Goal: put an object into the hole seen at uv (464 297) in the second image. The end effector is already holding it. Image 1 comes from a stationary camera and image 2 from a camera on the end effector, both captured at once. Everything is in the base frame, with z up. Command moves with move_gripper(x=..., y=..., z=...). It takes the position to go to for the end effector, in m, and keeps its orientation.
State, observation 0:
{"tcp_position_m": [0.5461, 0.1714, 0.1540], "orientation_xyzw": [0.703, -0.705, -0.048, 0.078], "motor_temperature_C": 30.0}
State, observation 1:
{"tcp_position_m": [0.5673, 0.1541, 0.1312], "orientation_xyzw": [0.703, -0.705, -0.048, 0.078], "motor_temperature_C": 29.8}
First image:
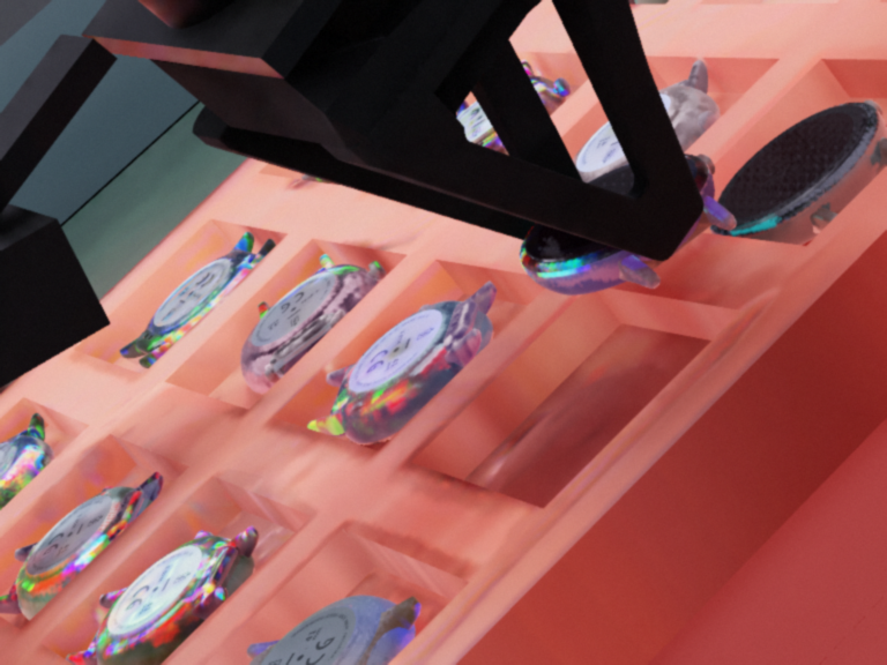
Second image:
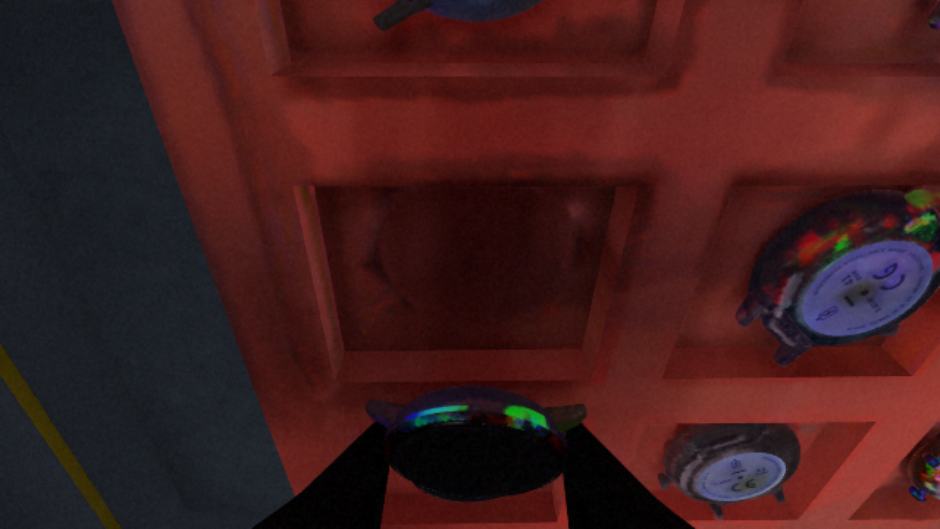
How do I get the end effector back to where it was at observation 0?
move_gripper(x=0.5461, y=0.1714, z=0.1540)
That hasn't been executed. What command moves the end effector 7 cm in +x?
move_gripper(x=0.6373, y=0.1541, z=0.1312)
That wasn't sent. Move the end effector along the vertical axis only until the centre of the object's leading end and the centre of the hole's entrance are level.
move_gripper(x=0.5673, y=0.1541, z=0.1204)
